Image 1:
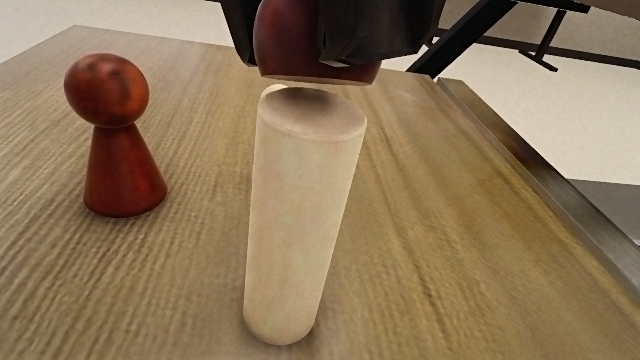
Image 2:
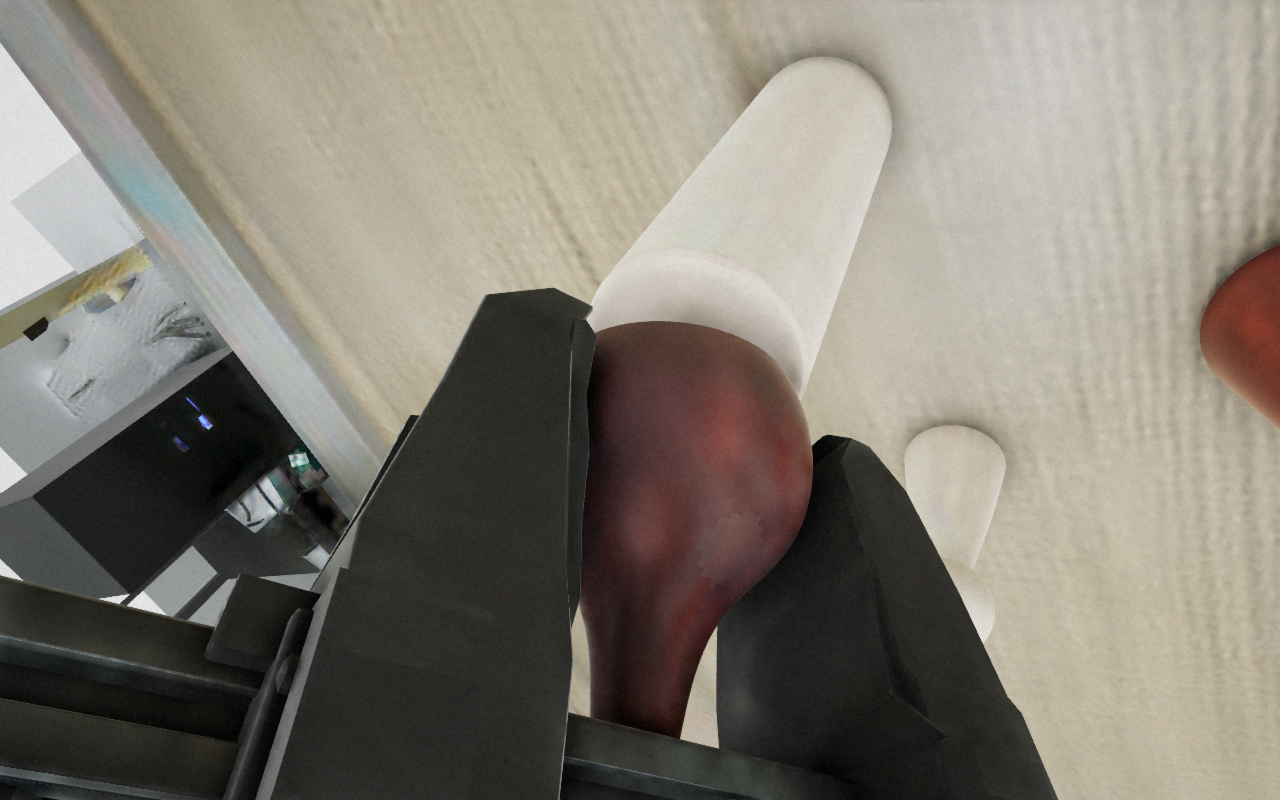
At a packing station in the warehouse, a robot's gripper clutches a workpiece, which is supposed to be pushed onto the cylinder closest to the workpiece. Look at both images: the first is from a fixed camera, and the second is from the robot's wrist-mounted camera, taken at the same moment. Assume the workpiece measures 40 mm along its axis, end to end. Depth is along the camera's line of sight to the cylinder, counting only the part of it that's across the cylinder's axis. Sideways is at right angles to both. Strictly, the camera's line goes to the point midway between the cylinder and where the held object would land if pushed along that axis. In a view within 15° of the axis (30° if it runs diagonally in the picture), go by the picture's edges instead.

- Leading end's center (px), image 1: [316, 80]
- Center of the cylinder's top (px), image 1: [313, 107]
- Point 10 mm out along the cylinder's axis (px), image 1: [320, 70]
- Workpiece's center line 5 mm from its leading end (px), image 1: [318, 60]
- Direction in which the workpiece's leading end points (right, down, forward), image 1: [-0.07, 0.97, 0.21]
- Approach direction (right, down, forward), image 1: [-0.16, 0.80, 0.57]
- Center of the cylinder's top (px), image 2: [689, 361]
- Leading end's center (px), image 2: [673, 393]
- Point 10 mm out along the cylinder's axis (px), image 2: [663, 408]
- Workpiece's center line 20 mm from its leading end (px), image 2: [655, 553]
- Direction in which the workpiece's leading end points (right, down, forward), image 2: [0.12, -0.84, 0.53]
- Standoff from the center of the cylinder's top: 7 mm
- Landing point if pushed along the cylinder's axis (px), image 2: [692, 360]
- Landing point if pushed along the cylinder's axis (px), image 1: [312, 107]

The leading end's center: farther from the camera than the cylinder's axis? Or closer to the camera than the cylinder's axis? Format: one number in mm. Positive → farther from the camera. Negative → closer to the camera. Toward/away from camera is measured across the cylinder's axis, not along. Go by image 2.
0

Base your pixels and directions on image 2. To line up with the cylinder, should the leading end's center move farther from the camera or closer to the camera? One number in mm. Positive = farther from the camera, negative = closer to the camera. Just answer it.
0

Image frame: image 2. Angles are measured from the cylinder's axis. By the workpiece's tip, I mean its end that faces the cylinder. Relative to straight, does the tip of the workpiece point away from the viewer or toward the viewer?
toward

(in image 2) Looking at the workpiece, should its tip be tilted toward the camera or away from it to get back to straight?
away

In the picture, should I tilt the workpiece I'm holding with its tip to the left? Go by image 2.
No

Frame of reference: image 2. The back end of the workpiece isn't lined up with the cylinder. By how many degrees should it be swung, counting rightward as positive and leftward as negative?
-19°
